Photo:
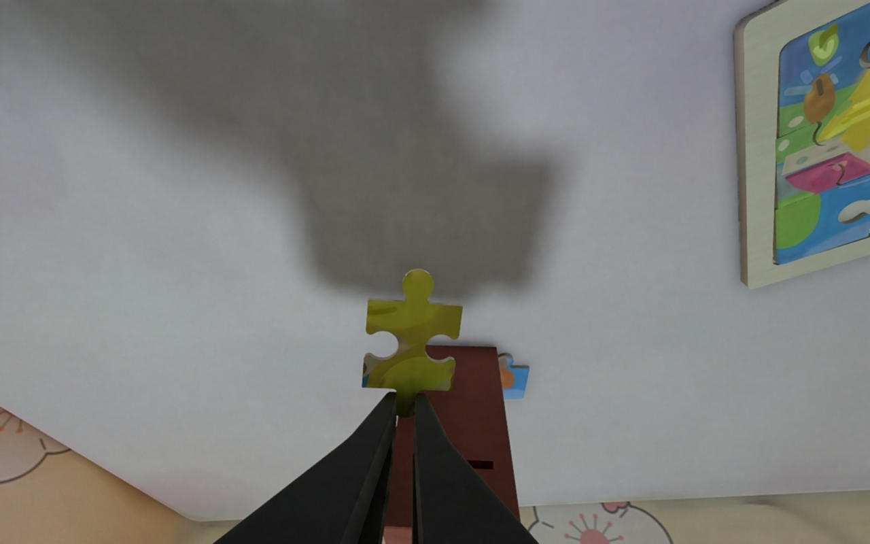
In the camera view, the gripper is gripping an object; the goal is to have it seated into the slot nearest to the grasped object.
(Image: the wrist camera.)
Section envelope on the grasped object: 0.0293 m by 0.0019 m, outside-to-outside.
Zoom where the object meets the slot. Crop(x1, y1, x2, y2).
crop(300, 204, 640, 544)
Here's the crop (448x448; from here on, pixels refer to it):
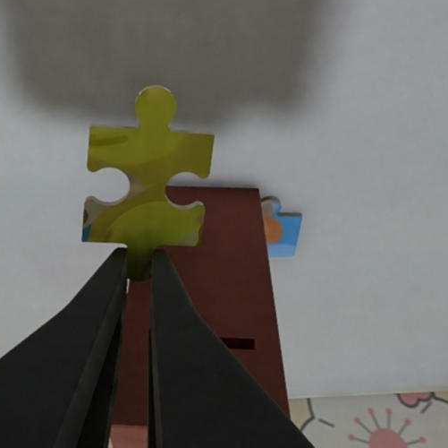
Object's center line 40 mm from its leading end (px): (153, 127)

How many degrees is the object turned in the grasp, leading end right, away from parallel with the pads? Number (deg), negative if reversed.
-3.3
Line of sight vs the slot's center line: 25.1°
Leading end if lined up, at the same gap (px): (207, 270)
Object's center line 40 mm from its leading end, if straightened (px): (124, 164)
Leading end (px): (138, 279)
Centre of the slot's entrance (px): (204, 342)

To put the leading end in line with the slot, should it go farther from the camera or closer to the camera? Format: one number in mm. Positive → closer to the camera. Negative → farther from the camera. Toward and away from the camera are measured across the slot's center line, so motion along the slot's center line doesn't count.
-1.5
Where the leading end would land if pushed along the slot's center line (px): (146, 350)

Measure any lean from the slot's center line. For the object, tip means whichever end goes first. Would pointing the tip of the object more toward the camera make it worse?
Yes

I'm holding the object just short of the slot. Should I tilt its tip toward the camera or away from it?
Away from the camera.
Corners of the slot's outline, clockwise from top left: (155, 334), (254, 338), (255, 350), (154, 345)

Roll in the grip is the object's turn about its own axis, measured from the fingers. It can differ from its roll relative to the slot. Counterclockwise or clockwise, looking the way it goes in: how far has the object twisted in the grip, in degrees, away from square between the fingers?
counterclockwise, 5.4 degrees

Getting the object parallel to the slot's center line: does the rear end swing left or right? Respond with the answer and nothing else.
Left

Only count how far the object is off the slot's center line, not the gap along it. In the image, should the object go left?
No
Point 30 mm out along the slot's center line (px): (206, 286)

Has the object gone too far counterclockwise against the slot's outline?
Yes
